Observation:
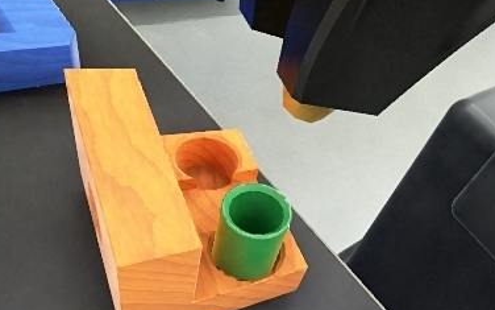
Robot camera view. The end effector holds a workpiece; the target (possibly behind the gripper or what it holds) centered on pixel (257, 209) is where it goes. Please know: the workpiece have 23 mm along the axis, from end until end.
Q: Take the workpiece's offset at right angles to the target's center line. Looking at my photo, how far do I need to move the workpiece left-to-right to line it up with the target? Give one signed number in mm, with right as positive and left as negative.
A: -2.6 mm

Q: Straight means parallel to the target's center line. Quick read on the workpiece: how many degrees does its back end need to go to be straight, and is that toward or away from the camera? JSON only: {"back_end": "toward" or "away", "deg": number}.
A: {"back_end": "toward", "deg": 4}

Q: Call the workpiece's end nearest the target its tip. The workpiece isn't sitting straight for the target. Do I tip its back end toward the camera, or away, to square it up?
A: Toward

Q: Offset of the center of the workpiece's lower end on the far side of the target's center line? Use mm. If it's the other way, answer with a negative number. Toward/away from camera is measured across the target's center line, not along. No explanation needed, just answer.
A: -0.3
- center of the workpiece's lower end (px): (301, 108)
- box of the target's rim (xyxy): [226, 186, 287, 233]
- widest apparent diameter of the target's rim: 61 px
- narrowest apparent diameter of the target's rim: 47 px
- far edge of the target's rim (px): (264, 187)
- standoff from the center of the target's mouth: 34.8 mm
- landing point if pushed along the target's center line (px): (267, 212)
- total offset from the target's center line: 2.6 mm
